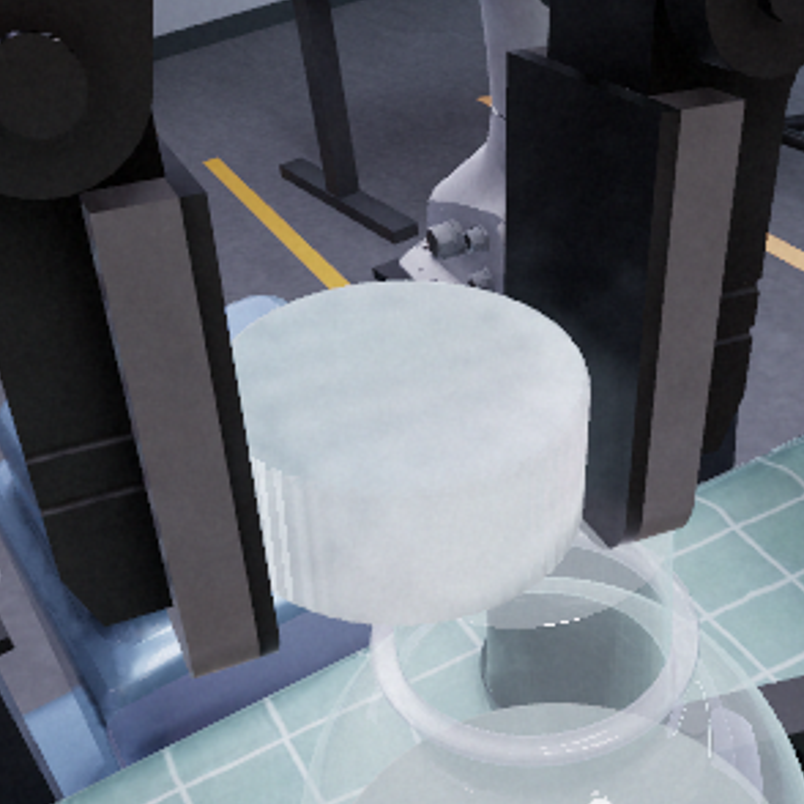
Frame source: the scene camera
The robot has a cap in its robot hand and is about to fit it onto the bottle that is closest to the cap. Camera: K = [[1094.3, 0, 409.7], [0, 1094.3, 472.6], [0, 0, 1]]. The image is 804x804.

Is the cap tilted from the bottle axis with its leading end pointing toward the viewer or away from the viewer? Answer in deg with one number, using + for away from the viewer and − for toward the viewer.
0
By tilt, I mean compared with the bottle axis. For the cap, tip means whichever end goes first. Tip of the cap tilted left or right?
Left
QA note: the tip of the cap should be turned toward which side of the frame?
Right
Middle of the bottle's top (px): (522, 520)
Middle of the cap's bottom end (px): (403, 500)
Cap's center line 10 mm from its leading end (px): (399, 403)
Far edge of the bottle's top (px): (505, 434)
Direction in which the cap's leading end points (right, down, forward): [0.03, 0.79, 0.61]
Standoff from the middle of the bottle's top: 4.2 mm
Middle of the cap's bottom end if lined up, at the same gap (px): (519, 483)
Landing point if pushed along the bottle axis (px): (409, 537)
